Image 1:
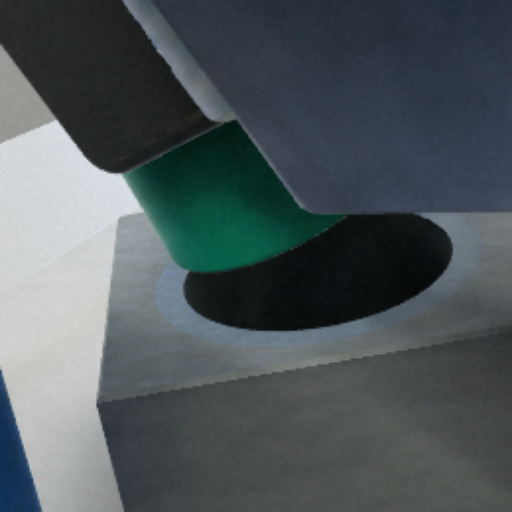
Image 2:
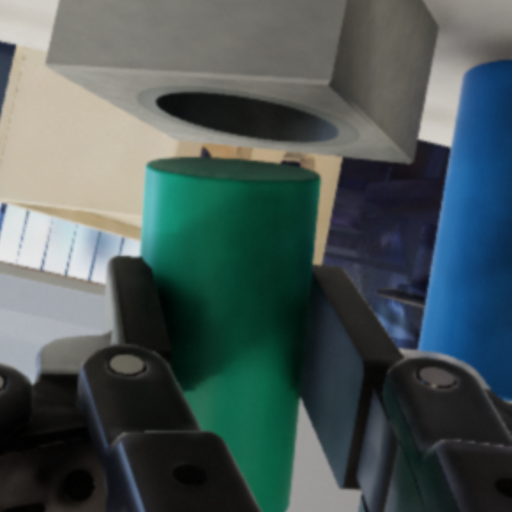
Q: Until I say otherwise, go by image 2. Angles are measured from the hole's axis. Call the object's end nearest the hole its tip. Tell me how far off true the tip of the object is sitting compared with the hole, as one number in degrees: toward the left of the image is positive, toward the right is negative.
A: 7°
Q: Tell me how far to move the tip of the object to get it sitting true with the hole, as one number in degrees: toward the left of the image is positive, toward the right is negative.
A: -7°
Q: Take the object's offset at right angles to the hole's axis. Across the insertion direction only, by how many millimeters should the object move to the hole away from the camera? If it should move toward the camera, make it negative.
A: -2.2 mm
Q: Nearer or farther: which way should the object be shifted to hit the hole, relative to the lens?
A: Nearer
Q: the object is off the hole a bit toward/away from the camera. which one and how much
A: away, 2.2 mm
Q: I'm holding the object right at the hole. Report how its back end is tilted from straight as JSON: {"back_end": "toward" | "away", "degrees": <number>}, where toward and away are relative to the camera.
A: {"back_end": "away", "degrees": 16}
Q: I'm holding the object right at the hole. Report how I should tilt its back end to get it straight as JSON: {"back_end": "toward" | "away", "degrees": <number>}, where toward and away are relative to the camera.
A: {"back_end": "toward", "degrees": 16}
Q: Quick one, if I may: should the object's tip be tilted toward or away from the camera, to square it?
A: Away
